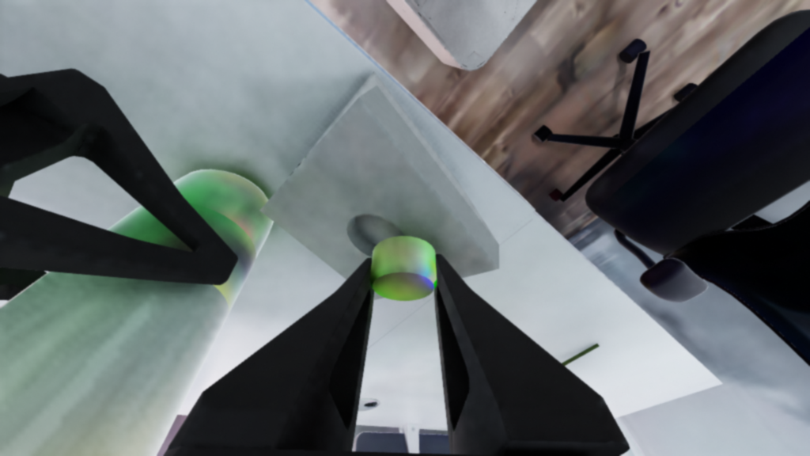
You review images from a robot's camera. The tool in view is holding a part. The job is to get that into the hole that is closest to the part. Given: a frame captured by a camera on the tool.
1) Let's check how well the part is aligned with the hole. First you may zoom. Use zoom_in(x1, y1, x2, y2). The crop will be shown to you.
zoom_in(300, 160, 550, 410)
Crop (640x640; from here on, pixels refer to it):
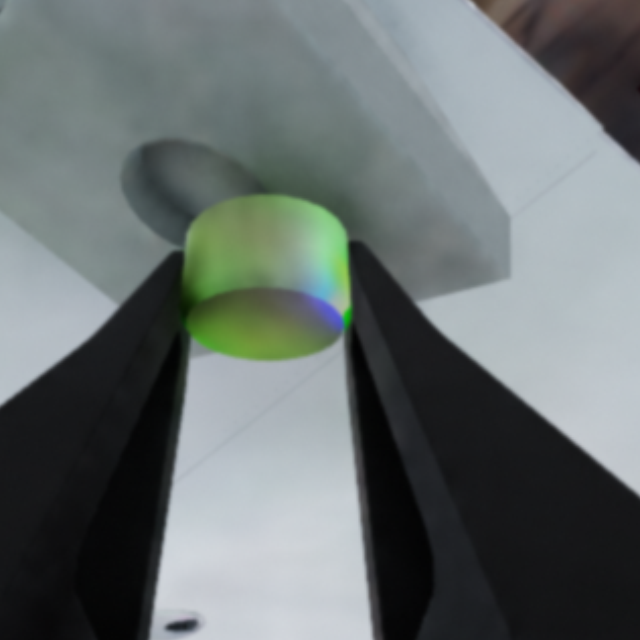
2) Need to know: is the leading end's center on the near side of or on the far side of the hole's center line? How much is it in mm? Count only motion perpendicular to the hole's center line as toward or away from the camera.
Near side, 9 mm
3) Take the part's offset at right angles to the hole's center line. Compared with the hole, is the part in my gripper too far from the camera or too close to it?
It's too close to the camera.
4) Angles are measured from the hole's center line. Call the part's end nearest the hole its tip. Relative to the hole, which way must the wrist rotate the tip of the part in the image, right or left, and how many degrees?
Right, 16 degrees
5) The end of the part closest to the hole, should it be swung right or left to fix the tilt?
It should be swung right.
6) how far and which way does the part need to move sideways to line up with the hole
16 mm left
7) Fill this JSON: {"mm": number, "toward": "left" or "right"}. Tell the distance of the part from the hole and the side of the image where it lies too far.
{"mm": 16, "toward": "right"}
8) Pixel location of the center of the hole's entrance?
[196, 202]
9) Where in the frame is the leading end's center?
[267, 244]
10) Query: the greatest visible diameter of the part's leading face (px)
161 px
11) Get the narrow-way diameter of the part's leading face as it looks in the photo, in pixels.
91 px
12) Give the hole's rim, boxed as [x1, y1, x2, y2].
[119, 138, 275, 258]
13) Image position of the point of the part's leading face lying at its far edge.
[245, 283]
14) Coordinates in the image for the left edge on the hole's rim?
[120, 169]
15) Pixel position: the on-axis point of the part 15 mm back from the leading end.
[265, 317]
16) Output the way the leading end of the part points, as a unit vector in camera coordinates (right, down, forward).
[0.02, -0.76, 0.65]
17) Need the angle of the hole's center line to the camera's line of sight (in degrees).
51°
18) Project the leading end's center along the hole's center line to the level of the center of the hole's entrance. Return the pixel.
[280, 209]
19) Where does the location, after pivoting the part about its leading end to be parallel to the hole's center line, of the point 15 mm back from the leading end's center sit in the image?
[242, 309]
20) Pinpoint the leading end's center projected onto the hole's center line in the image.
[179, 236]
